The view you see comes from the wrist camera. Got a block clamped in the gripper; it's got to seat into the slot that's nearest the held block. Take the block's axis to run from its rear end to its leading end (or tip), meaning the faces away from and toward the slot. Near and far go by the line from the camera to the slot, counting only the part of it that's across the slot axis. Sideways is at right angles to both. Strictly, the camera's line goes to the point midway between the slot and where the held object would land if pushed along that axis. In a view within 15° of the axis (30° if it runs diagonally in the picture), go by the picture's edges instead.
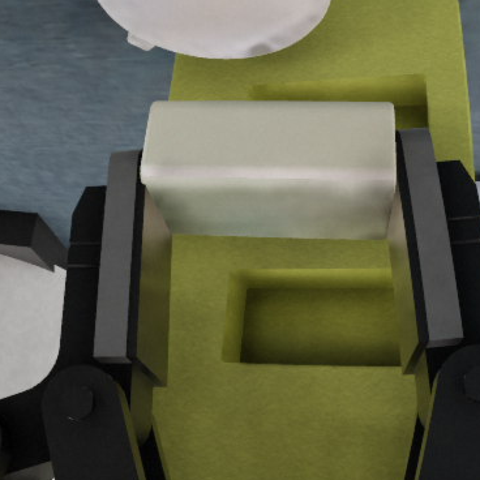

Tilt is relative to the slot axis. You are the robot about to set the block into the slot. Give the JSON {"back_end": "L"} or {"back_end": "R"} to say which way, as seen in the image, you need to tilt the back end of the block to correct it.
{"back_end": "L"}

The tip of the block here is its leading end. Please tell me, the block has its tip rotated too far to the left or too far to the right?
Too far to the left.

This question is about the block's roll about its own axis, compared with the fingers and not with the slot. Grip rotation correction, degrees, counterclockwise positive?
+5.9°

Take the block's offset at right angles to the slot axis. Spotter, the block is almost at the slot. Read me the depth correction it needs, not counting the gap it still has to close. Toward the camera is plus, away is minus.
+15.1 mm

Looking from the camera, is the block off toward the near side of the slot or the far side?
Far side

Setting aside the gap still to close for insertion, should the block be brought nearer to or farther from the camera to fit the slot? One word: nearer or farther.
nearer
